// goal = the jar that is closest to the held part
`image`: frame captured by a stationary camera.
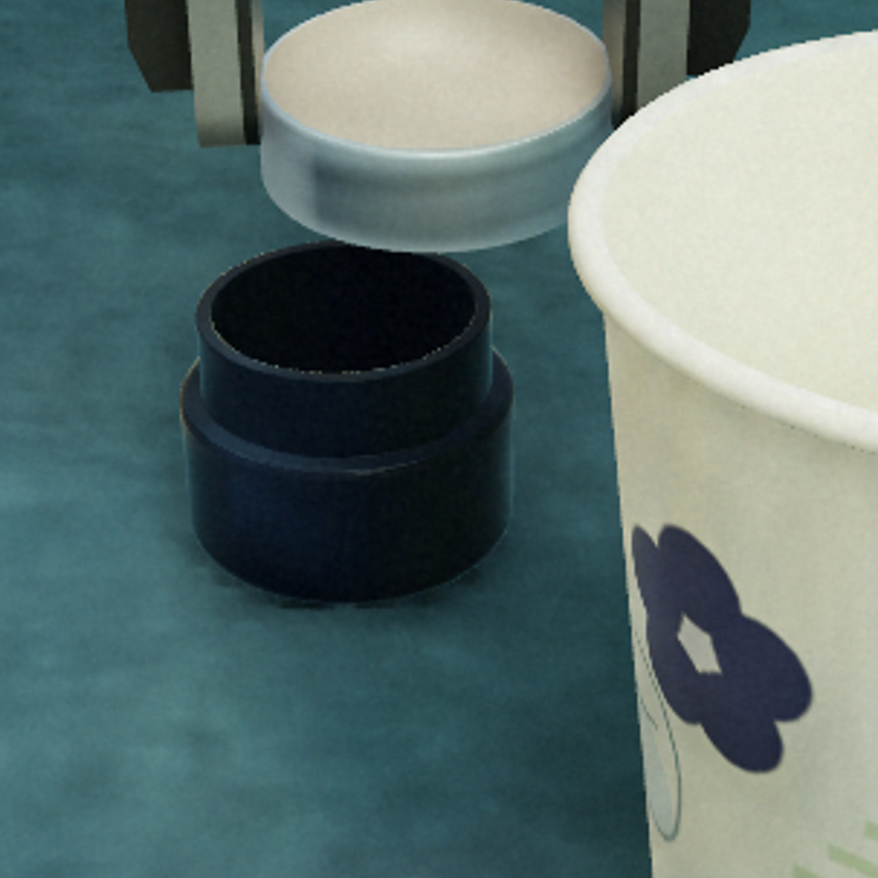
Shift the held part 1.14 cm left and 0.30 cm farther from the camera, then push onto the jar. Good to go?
No. Swing the held part's rear end 4° farther from the camera, pivoting on its bottom. Then make that move, and push it straight on.
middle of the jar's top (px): [342, 305]
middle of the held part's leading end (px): [435, 163]
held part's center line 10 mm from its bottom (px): [434, 84]
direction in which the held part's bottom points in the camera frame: [0.05, 0.78, 0.63]
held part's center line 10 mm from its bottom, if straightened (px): [434, 81]
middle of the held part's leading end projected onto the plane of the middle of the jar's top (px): [437, 314]
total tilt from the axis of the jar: 4°
